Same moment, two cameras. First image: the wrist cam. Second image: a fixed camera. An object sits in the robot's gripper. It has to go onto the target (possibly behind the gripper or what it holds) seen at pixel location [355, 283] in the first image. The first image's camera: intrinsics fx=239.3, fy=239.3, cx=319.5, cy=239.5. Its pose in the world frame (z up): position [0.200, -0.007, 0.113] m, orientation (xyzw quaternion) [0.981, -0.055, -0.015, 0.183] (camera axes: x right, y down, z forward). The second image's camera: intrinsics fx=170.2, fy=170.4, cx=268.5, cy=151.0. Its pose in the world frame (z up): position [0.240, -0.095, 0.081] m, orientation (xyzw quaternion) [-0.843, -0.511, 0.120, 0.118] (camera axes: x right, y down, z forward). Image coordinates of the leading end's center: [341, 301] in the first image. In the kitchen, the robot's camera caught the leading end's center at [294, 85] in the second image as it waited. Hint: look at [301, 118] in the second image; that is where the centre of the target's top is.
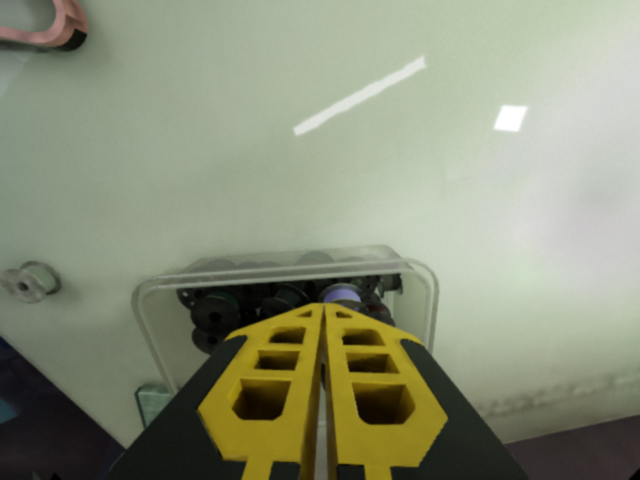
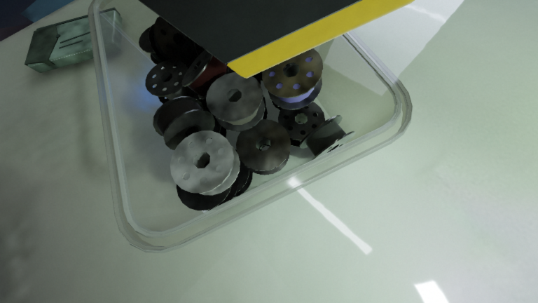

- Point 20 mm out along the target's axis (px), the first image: [362, 308]
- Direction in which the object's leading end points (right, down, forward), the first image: [0.00, -0.53, 0.85]
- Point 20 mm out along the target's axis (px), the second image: [307, 88]
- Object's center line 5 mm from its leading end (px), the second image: [292, 77]
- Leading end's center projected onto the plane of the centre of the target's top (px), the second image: [292, 105]
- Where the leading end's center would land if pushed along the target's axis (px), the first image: [339, 284]
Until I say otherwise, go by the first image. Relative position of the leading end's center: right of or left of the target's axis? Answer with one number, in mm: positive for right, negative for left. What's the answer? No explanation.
-7.9
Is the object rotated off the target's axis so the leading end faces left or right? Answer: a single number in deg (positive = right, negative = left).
2
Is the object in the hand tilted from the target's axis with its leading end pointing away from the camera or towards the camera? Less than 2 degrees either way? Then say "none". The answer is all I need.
Towards
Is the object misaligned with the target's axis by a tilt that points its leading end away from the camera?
No
